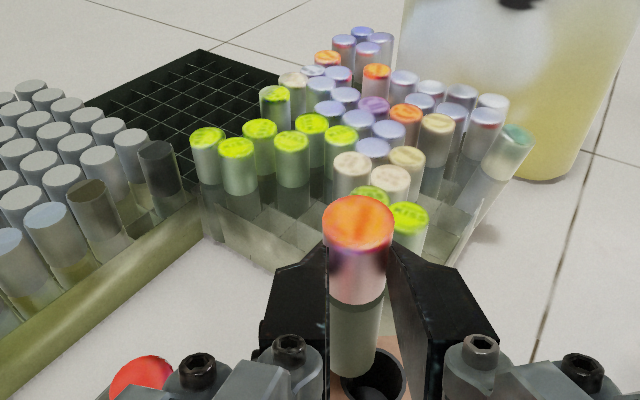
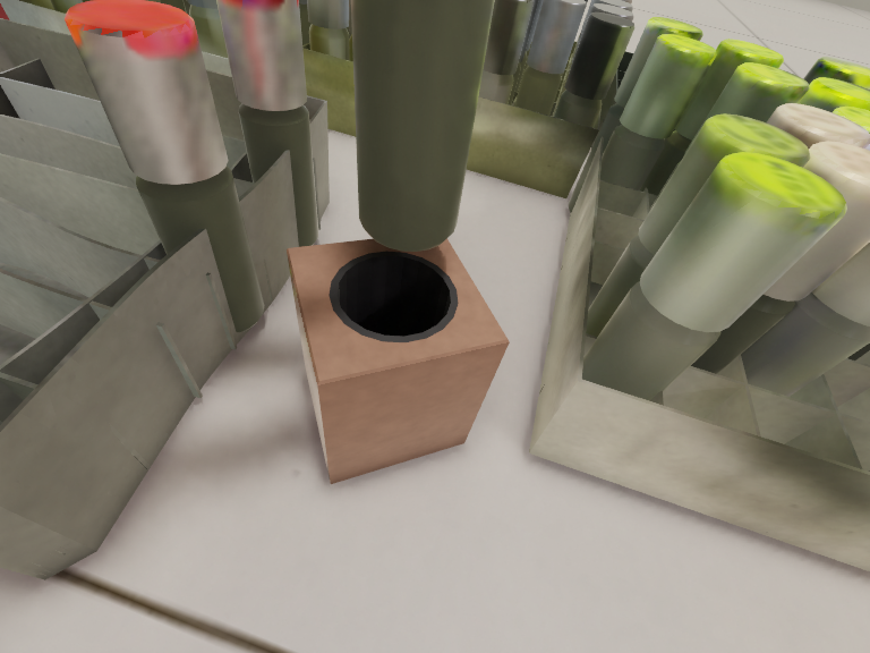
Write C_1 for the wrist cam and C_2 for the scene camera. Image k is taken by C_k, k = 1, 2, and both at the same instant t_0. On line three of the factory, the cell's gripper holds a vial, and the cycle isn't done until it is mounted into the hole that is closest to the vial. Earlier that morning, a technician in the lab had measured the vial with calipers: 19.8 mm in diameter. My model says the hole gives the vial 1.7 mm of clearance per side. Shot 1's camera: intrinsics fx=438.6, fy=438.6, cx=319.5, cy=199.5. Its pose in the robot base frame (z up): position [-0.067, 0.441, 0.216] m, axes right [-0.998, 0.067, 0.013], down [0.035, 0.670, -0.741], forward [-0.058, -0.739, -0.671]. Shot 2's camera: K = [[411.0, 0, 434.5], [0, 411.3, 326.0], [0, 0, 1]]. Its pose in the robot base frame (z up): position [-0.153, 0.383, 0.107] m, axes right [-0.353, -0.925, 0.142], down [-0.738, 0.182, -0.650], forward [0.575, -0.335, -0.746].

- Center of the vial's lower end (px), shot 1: (349, 355)
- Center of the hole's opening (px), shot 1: (373, 377)
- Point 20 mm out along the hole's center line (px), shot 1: (378, 351)
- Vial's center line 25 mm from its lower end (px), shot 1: (351, 321)
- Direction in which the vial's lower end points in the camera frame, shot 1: [0.01, 0.72, 0.69]
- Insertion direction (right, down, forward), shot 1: [-0.01, 0.74, 0.67]
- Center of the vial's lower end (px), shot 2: (407, 225)
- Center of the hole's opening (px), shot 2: (395, 292)
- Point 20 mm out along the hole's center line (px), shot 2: (403, 209)
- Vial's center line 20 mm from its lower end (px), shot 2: (414, 126)
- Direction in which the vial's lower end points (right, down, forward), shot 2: [-0.10, 0.66, 0.74]
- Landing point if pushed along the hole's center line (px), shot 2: (404, 259)
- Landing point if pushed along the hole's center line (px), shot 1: (347, 366)

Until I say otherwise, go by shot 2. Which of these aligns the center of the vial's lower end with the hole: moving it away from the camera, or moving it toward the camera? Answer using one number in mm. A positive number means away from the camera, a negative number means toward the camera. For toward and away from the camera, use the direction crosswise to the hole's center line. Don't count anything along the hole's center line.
-10.8

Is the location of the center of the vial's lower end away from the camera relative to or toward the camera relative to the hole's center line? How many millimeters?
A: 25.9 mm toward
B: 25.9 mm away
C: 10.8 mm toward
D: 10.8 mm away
D

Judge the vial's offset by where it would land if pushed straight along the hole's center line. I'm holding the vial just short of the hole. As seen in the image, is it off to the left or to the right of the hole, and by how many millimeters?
To the right, 1.2 mm

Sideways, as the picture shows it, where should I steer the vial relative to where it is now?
Further left

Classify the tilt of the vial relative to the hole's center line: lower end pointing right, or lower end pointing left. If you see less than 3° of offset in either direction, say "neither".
neither

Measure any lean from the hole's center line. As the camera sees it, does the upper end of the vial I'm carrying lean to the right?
No

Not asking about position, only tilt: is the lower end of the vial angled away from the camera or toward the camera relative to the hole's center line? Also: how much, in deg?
1° toward

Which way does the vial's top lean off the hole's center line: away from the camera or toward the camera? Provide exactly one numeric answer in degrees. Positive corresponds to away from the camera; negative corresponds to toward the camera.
1

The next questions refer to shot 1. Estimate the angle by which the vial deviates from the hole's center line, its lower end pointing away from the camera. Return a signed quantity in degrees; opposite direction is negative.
2

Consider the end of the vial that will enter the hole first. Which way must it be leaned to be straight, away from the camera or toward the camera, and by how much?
Toward the camera, 2°

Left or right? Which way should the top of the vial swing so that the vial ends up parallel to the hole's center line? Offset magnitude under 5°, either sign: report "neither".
neither

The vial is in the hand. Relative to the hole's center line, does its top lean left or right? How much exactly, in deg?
1° left
